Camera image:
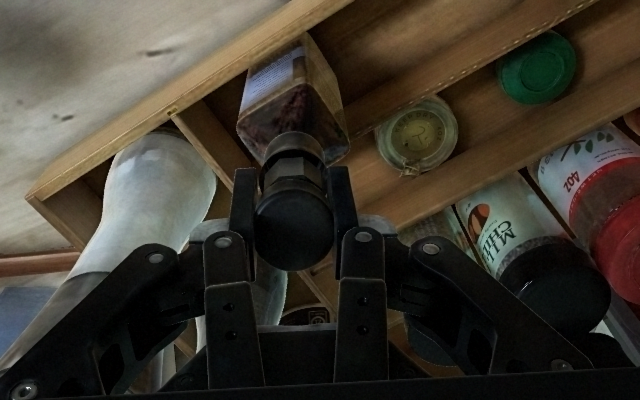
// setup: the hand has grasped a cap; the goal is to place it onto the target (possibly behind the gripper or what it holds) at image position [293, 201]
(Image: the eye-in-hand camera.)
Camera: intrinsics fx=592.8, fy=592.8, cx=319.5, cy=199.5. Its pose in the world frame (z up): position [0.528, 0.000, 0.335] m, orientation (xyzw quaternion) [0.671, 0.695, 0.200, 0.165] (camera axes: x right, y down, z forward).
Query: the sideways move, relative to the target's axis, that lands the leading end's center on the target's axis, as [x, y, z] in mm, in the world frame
[-2.6, 0.2, 0.0]
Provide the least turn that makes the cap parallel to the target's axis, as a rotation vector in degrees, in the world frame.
[0, 16, 0]
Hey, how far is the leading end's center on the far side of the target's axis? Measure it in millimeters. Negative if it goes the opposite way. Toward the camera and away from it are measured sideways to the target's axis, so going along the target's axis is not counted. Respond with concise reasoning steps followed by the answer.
Leading end at [293, 216], target at [293, 201]
Gap along the axis ≈ 5.9 mm
Pushed straight on, it lands at [293, 207]
Its miss has a component of 6.3 px away from the camera
Scale that way ≈ 2.43 px/mm
Offset = 6.3 / 2.43 = 2.6 mm
Answer: 2.6
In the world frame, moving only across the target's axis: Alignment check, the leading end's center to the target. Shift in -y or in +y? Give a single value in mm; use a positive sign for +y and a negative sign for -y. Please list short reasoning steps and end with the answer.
Move right ≈ 0.3 mm, along [-0.02, 1.00, 0.00]
Move away from the camera ≈ -2.6 mm, along [1.00, 0.02, 0.00]
y: 0.3 × 1.0 + -2.6 × 0.02 = 0.2 mm
Answer: 0.2
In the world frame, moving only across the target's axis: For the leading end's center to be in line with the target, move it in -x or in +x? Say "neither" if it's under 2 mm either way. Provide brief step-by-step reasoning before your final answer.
Move right ≈ 0.3 mm, along [-0.02, 1.00, 0.00]
Move away from the camera ≈ -2.6 mm, along [1.00, 0.02, 0.00]
x: 0.3 × -0.02 + -2.6 × 1.0 = -2.6 mm
Answer: -x
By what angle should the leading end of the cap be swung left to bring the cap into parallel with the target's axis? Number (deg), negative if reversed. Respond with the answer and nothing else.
-1
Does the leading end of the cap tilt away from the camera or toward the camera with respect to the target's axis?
Away
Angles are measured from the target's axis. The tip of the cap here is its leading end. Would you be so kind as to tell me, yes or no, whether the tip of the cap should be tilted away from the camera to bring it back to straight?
No
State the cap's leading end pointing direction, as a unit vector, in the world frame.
[0.27, -0.01, -0.96]
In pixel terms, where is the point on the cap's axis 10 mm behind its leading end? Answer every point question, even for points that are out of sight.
[293, 224]
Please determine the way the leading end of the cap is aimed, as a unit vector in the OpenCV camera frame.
[-0.06, -0.25, 0.97]
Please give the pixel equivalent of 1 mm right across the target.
2.8
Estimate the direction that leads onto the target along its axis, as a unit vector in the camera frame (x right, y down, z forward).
[-0.04, -0.50, 0.87]
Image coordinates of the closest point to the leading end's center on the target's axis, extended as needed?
[293, 210]
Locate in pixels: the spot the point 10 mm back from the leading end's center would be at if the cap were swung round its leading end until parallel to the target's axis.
[293, 232]
